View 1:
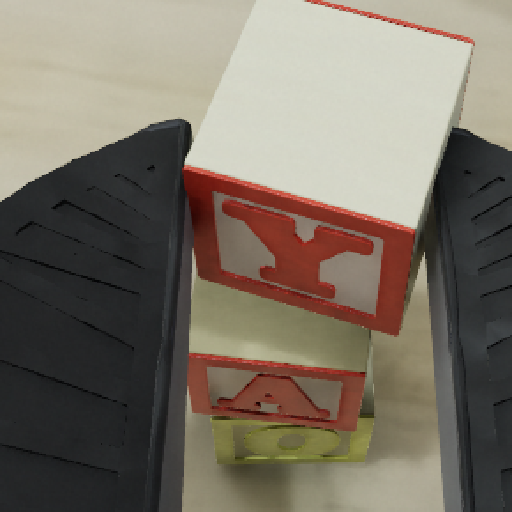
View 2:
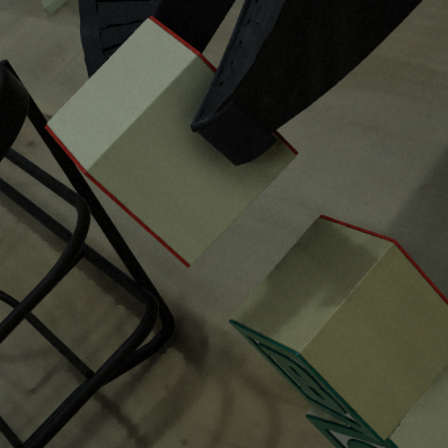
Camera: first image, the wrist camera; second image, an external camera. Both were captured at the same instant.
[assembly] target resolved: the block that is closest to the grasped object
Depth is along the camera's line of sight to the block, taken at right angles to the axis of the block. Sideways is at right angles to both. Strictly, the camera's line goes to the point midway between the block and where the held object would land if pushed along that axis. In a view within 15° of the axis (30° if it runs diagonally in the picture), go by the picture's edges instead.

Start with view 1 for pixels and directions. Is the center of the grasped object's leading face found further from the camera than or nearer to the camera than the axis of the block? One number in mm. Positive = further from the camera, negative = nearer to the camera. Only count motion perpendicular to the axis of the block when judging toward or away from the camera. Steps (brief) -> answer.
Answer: View 1: leading end at (328, 216), block at (285, 278)
View 2: leading end at (218, 186), block at (308, 281)
Let g be the gap along the axis, d the offset away from view 1's camera, and s the offset to the right in view 1
s ≈ 6.1 mm
In view 1 it looks 8.8 mm out along the axis: 0.4 g + 0.92 d - 0.03 s = 8.8
In view 2 it looks 25.6 mm out along the axis: 0.86 g - 0.15 d + 0.48 s = 25.6
Solving: g = 26.1 mm, d = -1.6 mm
Final answer: -1.6
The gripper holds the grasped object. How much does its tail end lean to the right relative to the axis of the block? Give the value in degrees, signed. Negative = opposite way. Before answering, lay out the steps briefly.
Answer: Leading end at (328, 216)
20 mm back along its center line: (331, 140)
If it were straight, that would be at (334, 149)
The difference has a component of 3.2 px to the left
At about 7.67 px/mm, that's 3.2 / 7.67 = 0.4 mm
Its tail end leans asin(0.4 / 20) = 1° that way, so its leading end points to the right
Final answer: -1
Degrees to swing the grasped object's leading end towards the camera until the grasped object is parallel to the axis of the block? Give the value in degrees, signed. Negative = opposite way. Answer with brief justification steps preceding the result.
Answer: If it were straight, the grasped object would be seen about 26° from end-on
It's seen about 30° from end-on
Its tail end leans 30 - 26 = 4° further from the camera, so its leading end points nearer to the camera
Final answer: -4
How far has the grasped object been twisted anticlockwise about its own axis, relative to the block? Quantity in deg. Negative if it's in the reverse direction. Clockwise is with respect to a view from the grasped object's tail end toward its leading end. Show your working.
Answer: Across its leading end, its midline runs from (233, 189) to (426, 244)
Matched to the block, that would run from (228, 206) to (429, 227)
So it's rolled about 11° clockwise
Final answer: -11
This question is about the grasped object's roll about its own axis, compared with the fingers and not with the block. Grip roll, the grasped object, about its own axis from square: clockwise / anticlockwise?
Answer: clockwise
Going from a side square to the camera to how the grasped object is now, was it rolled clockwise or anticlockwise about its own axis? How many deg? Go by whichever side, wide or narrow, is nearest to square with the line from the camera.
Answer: clockwise, 15 degrees
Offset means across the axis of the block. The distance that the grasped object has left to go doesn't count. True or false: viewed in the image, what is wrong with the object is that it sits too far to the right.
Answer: True
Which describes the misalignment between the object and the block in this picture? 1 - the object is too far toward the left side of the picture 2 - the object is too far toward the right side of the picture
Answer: 2
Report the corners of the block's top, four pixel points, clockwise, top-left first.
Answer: (209, 185), (383, 204), (367, 378), (180, 356)
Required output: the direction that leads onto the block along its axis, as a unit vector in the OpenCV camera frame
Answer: [-0.03, 0.51, 0.86]
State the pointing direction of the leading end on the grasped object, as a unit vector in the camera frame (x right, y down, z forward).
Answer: [-0.01, 0.56, 0.83]
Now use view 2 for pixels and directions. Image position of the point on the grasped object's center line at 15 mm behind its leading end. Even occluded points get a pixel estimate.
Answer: (167, 138)
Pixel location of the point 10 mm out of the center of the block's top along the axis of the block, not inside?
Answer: (279, 248)
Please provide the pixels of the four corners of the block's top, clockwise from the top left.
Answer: (319, 212), (396, 238), (296, 356), (226, 320)
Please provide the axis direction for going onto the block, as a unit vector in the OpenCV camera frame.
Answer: [0.59, 0.64, 0.50]
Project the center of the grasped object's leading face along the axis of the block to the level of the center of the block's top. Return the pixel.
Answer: (296, 271)
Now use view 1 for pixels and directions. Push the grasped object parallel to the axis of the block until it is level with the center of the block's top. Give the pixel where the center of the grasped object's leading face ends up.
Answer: (322, 287)
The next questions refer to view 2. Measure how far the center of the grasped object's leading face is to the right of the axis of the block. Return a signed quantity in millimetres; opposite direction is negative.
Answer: -0.4
